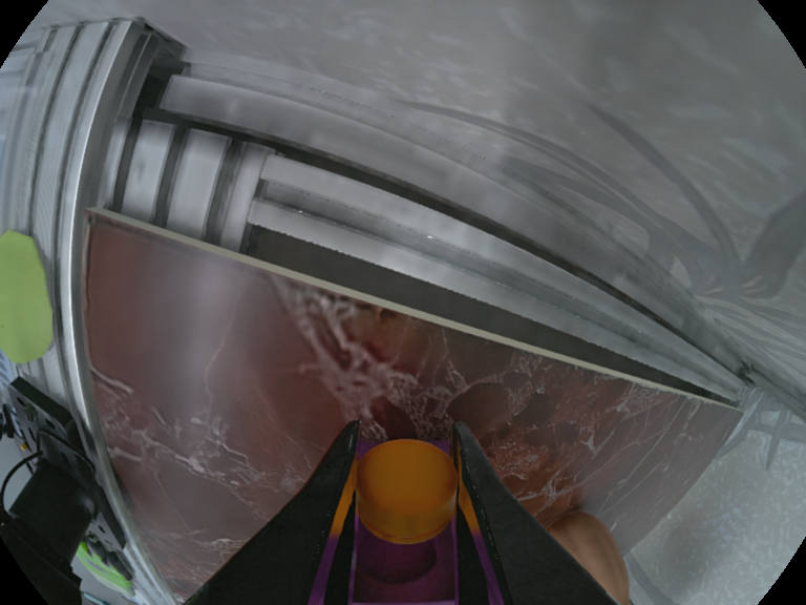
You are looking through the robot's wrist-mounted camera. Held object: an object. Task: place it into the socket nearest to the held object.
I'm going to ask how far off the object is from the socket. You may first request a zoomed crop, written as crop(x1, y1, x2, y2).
crop(320, 395, 530, 605)
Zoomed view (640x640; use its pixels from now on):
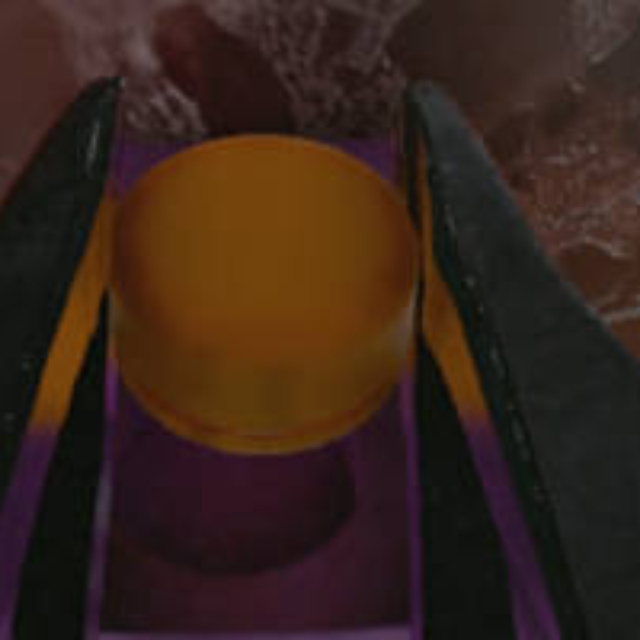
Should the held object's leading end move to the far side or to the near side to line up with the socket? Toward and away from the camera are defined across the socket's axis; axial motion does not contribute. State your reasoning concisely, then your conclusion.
Leading end at (261, 335), socket at (230, 462)
Gap along the axis ≈ 24.7 mm
Pushed straight in, it lands at (258, 440)
Its miss has a component of 22.4 px to the far side
Scale that way ≈ 6.73 px/mm
Offset = 22.4 / 6.73 = 3.3 mm
Answer: near side
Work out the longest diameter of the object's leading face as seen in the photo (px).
292 px
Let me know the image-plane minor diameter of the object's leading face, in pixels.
221 px
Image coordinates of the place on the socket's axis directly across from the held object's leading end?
(228, 360)
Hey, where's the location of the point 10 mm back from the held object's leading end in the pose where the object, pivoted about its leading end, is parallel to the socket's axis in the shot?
(262, 280)
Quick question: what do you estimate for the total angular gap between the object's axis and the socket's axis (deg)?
2°
